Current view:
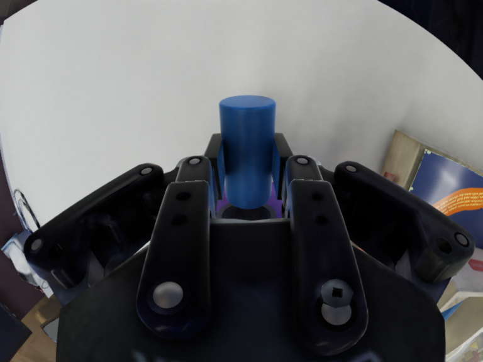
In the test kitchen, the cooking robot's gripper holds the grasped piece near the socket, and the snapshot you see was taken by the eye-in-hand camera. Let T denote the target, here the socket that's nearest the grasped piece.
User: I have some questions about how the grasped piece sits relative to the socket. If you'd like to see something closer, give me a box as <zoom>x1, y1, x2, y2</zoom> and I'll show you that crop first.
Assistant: <zoom>160, 100, 350, 290</zoom>
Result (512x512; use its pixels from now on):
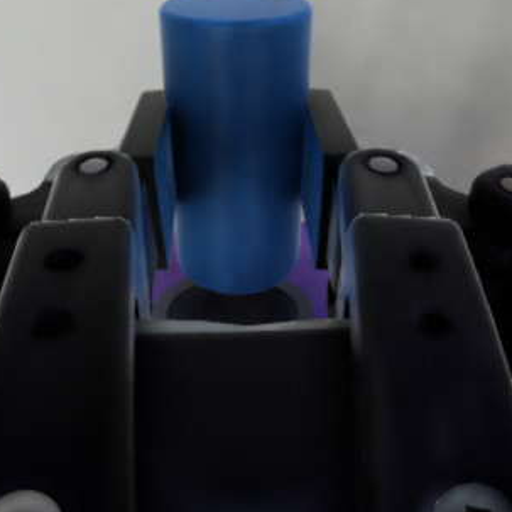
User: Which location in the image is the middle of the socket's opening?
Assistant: [232, 310]
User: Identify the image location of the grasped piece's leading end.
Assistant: [238, 255]
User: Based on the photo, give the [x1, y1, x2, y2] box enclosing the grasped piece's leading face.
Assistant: [177, 219, 298, 296]
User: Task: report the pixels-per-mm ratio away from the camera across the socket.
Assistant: 2.3
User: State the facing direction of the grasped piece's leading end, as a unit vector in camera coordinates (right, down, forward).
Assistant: [0.02, 0.81, 0.58]
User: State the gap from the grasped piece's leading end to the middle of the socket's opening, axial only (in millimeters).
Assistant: 11 mm
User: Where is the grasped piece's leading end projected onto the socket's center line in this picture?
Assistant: [231, 269]
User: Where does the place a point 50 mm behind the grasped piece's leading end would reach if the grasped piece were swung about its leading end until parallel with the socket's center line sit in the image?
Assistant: [233, 42]
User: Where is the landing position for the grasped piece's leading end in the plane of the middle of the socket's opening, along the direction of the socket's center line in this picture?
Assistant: [238, 295]
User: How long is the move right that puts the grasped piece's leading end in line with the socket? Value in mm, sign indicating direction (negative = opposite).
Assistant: -2
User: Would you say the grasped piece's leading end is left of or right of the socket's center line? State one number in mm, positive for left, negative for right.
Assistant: -2
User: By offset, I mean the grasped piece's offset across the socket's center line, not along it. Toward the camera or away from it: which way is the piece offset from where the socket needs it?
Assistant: Away
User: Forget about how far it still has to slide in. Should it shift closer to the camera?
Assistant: Yes
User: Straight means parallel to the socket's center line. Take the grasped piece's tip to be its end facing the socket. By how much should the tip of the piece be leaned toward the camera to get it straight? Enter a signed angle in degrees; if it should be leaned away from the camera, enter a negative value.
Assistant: 12°
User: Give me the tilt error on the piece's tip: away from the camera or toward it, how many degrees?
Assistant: Away from the camera, 12°
